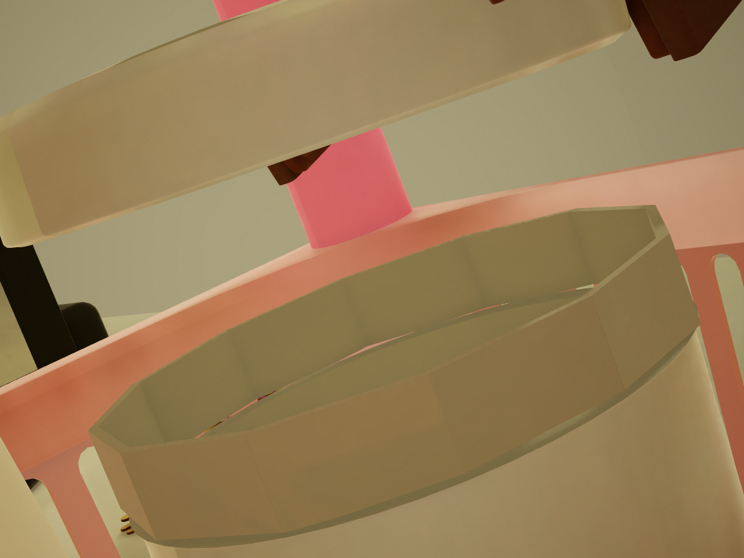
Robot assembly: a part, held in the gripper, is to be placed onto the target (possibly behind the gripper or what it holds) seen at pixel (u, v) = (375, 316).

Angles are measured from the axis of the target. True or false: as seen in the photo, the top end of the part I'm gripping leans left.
False

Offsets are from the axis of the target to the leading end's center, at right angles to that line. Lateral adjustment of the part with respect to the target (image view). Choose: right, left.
Left

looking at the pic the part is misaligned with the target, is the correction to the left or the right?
to the left

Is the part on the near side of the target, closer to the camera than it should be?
No

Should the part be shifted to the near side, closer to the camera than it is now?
Yes

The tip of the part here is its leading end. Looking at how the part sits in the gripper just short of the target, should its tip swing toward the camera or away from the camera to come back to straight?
Its tip should swing 3° away from the camera.

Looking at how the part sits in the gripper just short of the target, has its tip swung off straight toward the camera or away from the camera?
Its tip has swung 3° toward the camera.

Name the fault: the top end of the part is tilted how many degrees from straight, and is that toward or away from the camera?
3 degrees away from the camera
